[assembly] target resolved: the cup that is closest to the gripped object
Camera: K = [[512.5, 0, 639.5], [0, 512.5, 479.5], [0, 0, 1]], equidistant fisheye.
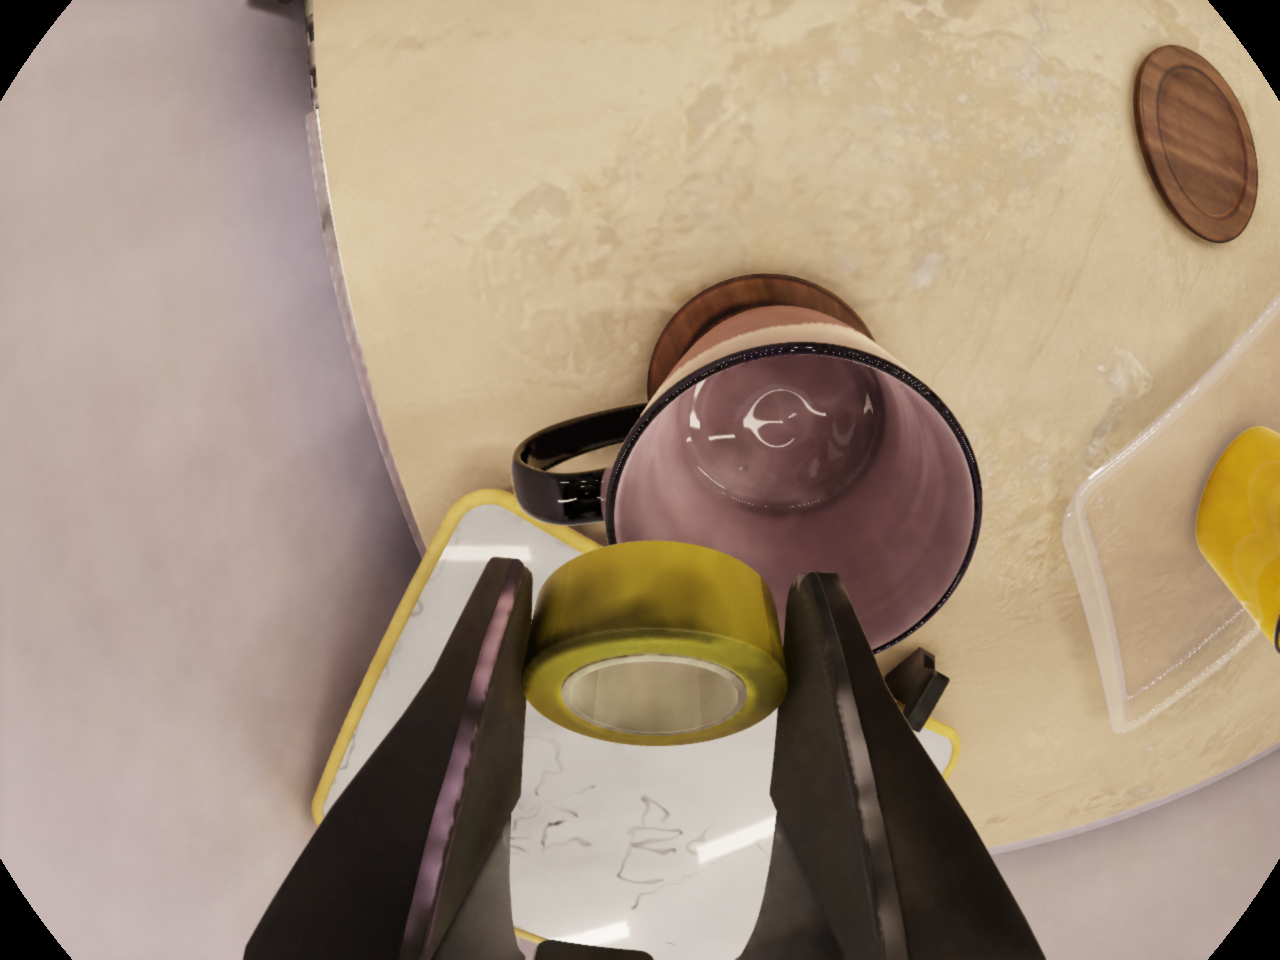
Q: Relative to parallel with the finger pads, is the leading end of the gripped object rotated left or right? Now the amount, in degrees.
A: 0°

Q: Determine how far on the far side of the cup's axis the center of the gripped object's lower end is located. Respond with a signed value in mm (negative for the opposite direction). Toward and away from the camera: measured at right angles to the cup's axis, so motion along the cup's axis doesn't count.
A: +5.0

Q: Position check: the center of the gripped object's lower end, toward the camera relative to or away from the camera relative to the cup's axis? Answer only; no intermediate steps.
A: away

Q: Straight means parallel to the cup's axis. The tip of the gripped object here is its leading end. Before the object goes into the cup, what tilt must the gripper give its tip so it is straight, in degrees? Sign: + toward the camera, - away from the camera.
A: -13°

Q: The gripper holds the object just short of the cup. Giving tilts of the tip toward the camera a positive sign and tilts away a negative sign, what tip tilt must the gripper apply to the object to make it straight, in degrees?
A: -13°

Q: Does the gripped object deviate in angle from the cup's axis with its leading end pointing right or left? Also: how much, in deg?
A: left, 9°

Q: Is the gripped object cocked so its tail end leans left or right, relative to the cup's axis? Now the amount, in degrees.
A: right, 9°

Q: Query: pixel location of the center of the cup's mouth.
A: (797, 539)

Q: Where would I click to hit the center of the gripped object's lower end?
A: (655, 621)

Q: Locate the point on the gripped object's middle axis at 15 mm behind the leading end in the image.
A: (654, 688)

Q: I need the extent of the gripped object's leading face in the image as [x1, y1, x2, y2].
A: [536, 539, 774, 677]

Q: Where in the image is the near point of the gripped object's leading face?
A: (652, 539)

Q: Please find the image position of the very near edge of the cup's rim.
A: (817, 354)

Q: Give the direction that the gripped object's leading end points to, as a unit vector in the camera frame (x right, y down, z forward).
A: [0.03, -0.64, 0.77]

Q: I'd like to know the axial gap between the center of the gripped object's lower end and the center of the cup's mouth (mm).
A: 25.4 mm

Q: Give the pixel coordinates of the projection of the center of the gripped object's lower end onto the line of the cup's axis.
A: (805, 613)

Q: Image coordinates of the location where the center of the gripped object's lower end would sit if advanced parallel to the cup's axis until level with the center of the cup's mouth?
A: (674, 549)
